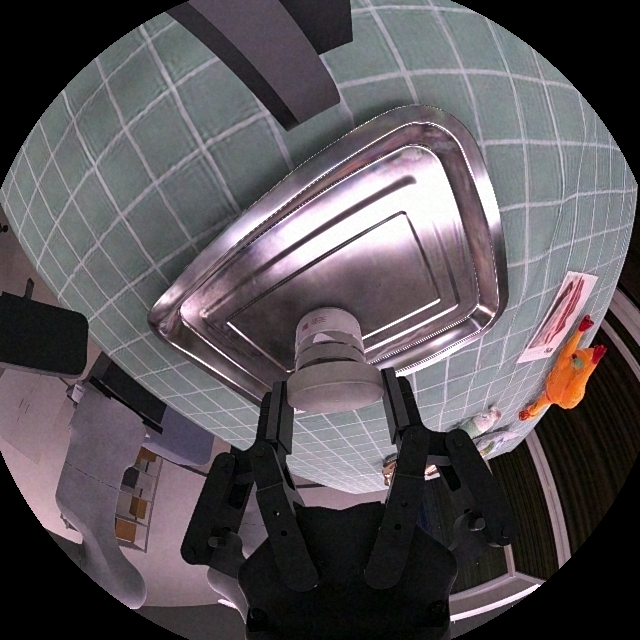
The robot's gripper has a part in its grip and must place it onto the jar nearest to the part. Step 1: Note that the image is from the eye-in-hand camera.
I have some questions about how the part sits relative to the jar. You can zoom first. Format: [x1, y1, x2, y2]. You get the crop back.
[260, 270, 430, 440]
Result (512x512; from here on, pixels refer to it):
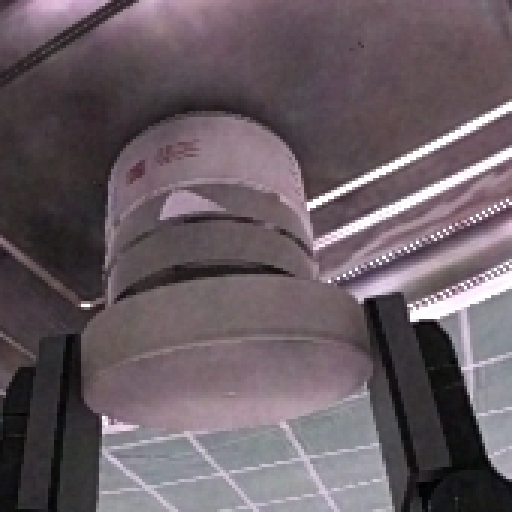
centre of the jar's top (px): (214, 329)
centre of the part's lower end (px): (224, 337)
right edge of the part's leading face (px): (363, 321)
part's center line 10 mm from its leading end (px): (229, 387)
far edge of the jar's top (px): (219, 383)
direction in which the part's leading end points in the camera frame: [-0.06, -0.80, 0.59]
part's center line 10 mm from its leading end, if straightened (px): (227, 382)
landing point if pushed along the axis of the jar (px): (221, 291)
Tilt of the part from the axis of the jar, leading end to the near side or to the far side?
near side
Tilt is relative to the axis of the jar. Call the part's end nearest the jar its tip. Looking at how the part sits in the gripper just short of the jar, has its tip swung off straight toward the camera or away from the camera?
Its tip has swung 13° toward the camera.
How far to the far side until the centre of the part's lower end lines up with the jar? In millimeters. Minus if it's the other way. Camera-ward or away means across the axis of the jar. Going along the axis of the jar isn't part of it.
+13
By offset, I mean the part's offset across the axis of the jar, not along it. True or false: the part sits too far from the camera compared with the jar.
False
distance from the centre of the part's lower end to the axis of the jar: 13 mm
